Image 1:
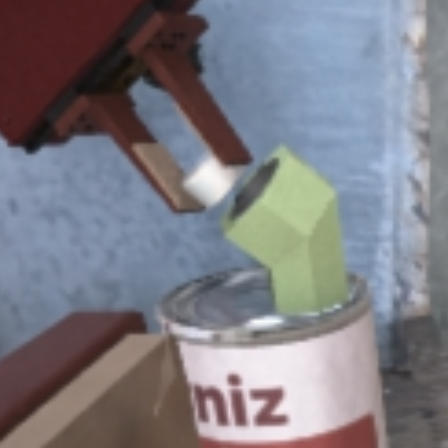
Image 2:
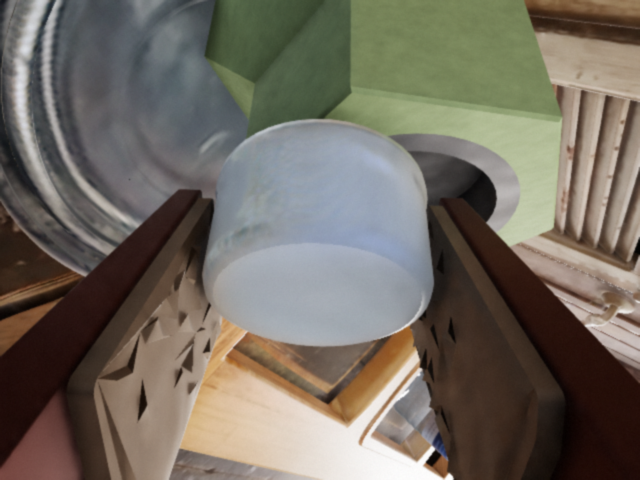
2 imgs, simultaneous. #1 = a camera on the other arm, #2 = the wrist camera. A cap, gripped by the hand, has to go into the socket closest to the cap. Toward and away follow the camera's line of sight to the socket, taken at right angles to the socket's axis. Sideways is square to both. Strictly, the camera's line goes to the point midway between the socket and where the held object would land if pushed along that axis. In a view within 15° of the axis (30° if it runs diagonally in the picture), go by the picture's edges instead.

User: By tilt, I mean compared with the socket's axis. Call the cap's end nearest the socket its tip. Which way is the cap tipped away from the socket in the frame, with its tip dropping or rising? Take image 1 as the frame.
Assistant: dropping
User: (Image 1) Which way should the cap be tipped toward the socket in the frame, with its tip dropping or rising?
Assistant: rising
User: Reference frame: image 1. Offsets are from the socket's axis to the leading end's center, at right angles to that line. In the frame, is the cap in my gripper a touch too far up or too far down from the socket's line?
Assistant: down
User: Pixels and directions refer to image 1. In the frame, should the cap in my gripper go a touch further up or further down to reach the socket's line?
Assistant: up
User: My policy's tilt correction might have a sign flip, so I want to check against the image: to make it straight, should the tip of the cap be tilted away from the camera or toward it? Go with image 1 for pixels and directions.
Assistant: The tip should be tilted away from the camera.
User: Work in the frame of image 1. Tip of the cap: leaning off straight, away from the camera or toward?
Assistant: Toward
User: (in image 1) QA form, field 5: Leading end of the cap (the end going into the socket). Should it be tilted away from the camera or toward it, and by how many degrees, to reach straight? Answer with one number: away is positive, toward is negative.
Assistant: 5°
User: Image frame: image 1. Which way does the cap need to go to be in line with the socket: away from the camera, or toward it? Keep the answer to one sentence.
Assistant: It needs to go toward the camera.
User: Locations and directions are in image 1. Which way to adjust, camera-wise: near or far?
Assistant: Near.
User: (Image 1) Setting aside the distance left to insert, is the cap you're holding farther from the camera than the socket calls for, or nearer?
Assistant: Farther
